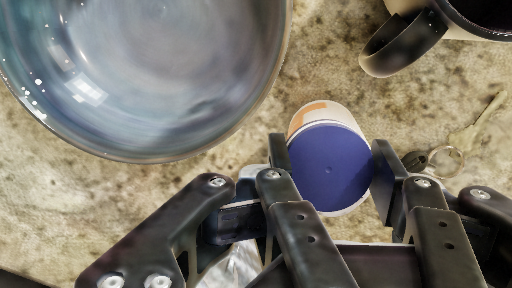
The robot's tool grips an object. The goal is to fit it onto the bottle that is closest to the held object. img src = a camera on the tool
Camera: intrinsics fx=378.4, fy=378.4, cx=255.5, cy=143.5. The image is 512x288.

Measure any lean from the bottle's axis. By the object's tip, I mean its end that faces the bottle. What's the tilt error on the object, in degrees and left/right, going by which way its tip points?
7° left

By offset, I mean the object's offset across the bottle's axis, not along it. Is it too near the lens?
Yes

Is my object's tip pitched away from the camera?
Yes.

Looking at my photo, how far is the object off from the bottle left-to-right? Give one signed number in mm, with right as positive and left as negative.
-1.7 mm

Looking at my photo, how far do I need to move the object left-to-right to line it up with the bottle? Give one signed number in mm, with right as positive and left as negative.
+1.7 mm

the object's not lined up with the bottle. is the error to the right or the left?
to the left
